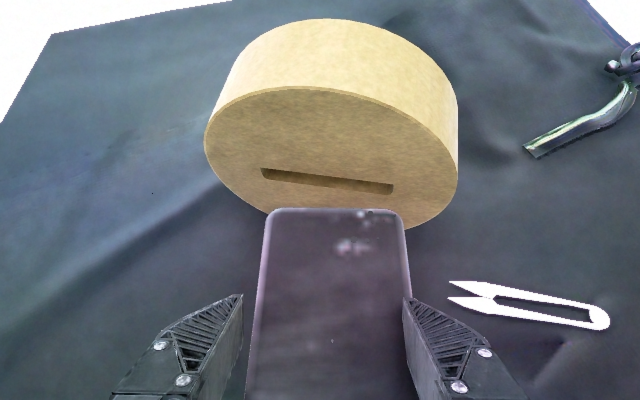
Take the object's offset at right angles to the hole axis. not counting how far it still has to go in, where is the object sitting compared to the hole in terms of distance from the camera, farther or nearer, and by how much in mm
nearer, 3.2 mm
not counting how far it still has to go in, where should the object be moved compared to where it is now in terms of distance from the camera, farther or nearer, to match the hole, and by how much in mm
farther, 3.2 mm
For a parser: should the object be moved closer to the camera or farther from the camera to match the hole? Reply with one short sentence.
It should be moved farther from the camera.
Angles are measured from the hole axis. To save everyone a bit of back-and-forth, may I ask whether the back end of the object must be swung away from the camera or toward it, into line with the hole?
Away
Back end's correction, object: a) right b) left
b
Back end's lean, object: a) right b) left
a
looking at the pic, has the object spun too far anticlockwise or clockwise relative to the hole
clockwise
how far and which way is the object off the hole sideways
8.6 mm right
